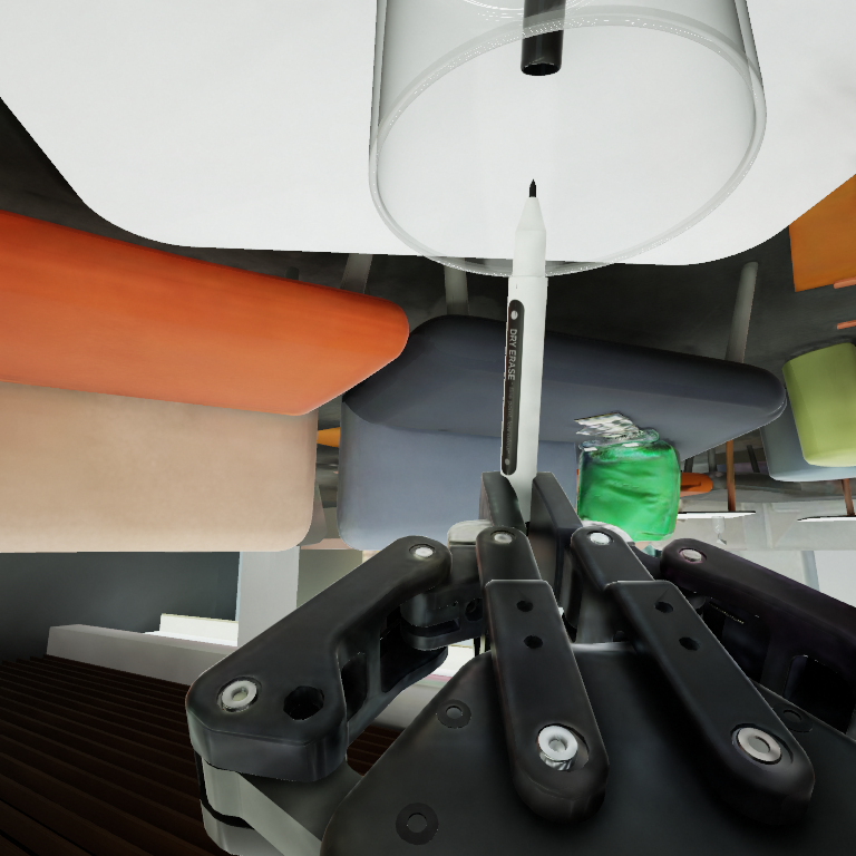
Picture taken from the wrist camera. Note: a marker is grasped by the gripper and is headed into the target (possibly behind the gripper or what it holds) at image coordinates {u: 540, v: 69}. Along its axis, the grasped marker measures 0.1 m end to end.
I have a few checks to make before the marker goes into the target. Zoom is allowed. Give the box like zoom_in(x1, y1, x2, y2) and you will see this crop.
zoom_in(350, 0, 640, 290)
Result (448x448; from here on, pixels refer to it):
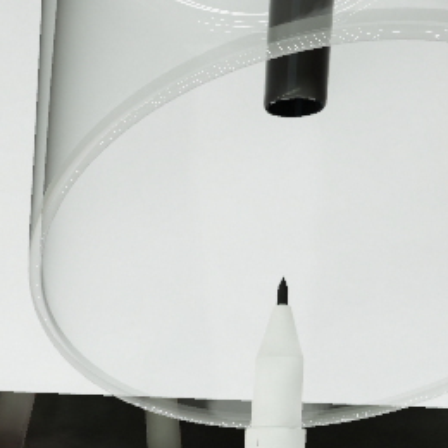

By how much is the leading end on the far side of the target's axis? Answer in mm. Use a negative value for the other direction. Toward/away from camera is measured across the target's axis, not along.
0.3

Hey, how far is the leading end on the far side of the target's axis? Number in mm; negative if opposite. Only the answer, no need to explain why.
0.3
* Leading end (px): (283, 275)
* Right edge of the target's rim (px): (322, 106)
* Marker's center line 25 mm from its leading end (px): (275, 424)
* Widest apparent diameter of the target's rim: 54 px
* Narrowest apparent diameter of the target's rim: 18 px
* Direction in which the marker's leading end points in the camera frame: [0.02, -0.98, -0.20]
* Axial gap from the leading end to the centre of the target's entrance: 25.4 mm
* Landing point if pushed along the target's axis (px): (292, 108)
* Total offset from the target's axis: 0.4 mm
